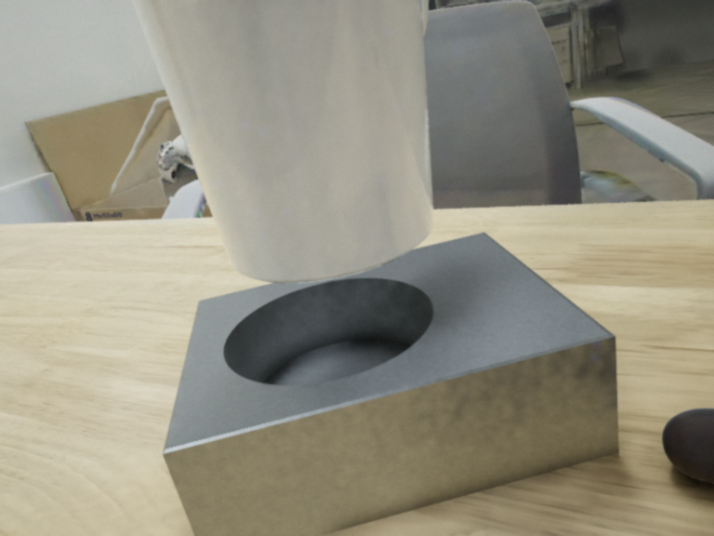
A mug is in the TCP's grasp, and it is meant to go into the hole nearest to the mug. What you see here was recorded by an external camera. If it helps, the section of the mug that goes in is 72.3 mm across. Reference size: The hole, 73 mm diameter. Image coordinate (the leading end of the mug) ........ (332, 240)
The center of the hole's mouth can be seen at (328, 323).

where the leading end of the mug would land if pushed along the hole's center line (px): (348, 313)
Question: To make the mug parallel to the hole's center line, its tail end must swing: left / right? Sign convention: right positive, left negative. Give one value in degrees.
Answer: 0
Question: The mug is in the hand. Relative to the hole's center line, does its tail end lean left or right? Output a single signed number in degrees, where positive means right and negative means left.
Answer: 0
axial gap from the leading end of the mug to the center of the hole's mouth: 28 mm
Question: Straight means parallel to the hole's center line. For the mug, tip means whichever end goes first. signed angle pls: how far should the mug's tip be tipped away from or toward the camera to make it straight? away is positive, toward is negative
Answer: -2°
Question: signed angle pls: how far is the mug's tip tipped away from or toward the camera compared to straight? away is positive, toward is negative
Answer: +2°
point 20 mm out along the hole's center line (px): (315, 270)
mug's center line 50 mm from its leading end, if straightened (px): (298, 86)
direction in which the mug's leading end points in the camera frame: [0.18, 0.90, 0.40]
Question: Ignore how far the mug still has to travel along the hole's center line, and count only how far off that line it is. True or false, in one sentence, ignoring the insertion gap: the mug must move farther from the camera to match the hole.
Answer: False, it must not move farther from the camera.
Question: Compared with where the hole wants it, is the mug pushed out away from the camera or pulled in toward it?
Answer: Pushed out
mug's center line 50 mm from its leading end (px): (300, 87)
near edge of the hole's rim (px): (338, 379)
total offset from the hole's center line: 9 mm
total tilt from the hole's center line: 2 degrees
